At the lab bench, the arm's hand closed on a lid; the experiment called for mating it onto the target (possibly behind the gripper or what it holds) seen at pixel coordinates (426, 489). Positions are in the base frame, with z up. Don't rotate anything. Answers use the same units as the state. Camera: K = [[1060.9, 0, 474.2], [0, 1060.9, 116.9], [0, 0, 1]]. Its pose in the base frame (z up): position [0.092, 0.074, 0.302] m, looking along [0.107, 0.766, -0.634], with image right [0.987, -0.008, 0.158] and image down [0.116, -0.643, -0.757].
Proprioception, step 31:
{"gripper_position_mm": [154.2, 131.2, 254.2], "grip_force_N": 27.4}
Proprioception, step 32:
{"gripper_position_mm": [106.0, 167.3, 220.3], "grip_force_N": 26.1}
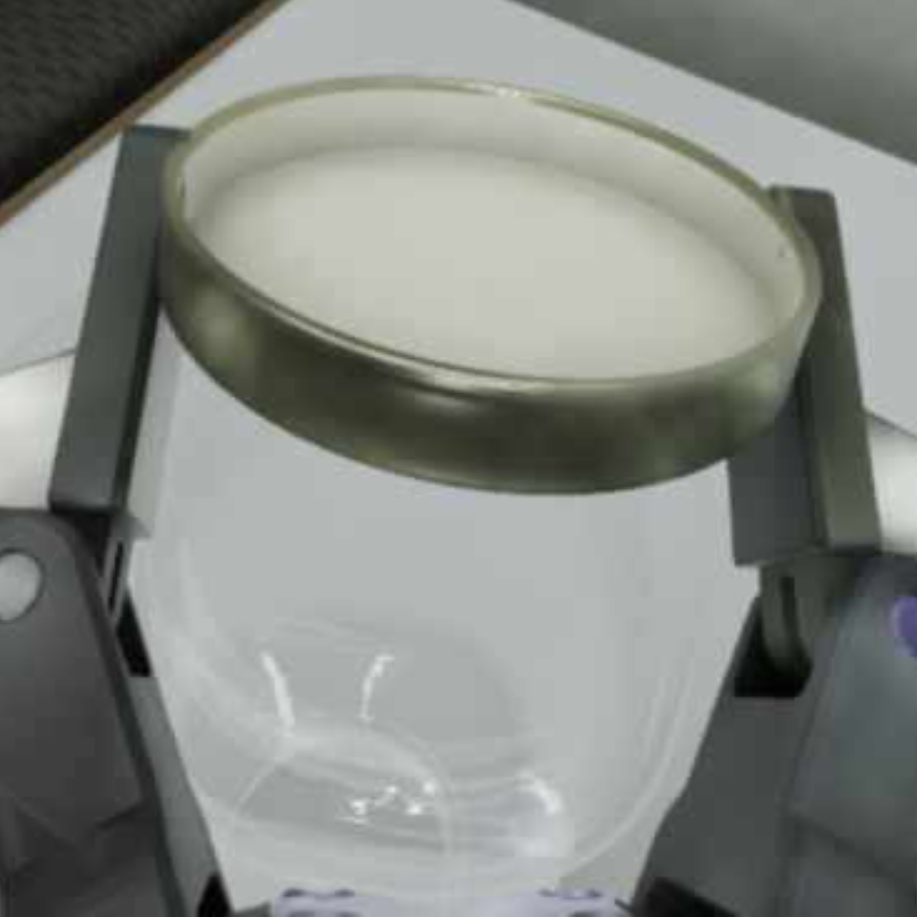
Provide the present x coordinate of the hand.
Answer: 106.0

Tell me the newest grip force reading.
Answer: 26.1 N

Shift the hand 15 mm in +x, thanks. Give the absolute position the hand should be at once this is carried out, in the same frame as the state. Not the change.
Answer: [121.0, 167.3, 220.3]
